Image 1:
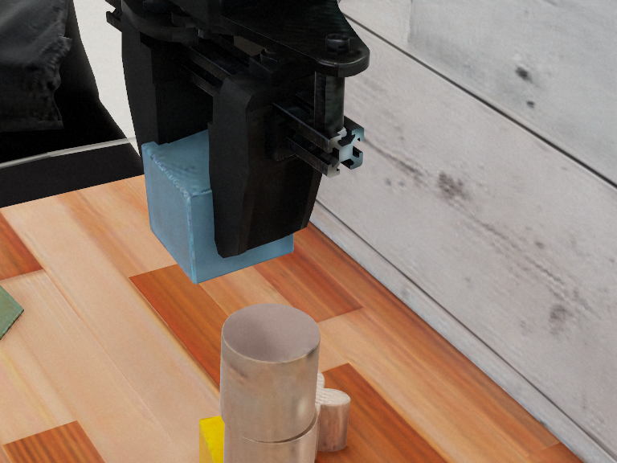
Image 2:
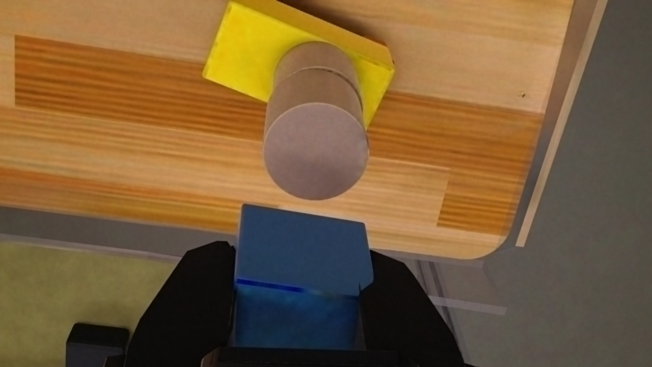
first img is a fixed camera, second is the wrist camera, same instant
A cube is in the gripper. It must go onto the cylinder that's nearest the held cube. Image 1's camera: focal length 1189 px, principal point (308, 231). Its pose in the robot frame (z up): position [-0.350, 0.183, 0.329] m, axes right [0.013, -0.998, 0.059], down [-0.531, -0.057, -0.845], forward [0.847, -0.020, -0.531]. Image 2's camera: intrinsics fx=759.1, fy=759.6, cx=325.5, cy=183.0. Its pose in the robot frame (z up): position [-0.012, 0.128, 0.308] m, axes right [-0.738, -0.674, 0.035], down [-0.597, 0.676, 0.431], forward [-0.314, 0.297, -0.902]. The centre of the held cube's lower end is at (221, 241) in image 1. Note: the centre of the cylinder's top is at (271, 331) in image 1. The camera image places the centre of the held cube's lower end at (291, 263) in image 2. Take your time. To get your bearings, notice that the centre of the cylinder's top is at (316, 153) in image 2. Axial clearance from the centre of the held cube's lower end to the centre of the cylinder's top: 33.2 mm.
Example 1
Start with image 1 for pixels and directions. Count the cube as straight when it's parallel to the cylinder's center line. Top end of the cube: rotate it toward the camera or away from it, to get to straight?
Away
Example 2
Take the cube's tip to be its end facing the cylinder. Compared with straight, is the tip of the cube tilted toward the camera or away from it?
The tip is tilted 3° away from the camera.
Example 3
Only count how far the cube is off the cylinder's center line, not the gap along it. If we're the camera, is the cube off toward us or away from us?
toward us
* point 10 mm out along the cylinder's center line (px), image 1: (272, 303)
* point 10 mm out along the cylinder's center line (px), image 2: (316, 169)
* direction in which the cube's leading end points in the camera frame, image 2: [-0.04, -0.51, 0.86]
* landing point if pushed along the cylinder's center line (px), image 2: (292, 201)
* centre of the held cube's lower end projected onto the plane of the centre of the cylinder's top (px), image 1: (218, 338)
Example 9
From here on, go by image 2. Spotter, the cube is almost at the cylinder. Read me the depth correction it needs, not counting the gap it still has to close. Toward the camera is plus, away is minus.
+14 mm
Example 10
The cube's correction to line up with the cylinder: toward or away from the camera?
Toward
